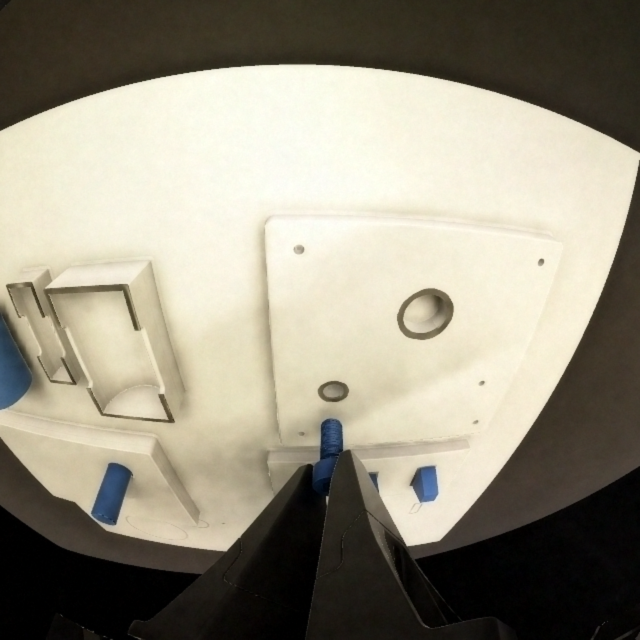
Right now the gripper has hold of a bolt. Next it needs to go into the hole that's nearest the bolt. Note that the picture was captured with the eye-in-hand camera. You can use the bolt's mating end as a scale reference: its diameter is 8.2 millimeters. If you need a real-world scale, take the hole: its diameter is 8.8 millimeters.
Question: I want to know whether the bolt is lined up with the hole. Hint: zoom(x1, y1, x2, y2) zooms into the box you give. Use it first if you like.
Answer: zoom(250, 360, 390, 500)
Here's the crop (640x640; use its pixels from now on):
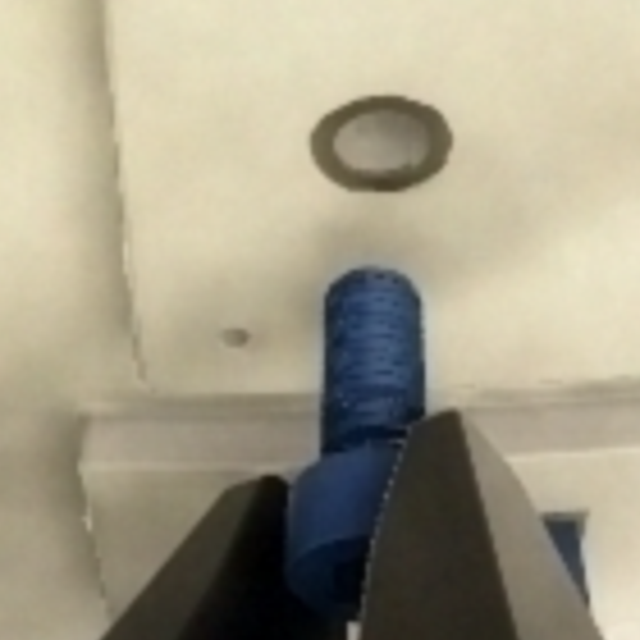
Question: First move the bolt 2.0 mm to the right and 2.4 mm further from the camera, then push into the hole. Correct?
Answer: No. That move goes the wrong way. Tilt the bolt's rear end 3 degrees to the right and 5 degrees further from the camera, pivoting on its leading end. Move the bolt 2.0 mm to the right and 2.4 mm nearer to the camera. Then slide it straight in.
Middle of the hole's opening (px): (381, 145)
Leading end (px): (373, 300)
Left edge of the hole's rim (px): (332, 150)
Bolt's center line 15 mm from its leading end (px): (374, 440)
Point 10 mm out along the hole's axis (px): (390, 228)
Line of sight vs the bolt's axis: 47 degrees
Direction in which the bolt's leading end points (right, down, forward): [0.02, -0.49, 0.87]
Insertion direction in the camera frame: [-0.04, -0.55, 0.83]
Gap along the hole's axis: 15.8 mm
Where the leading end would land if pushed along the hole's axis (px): (361, 165)
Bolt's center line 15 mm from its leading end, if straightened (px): (386, 448)
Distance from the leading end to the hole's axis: 3.2 mm
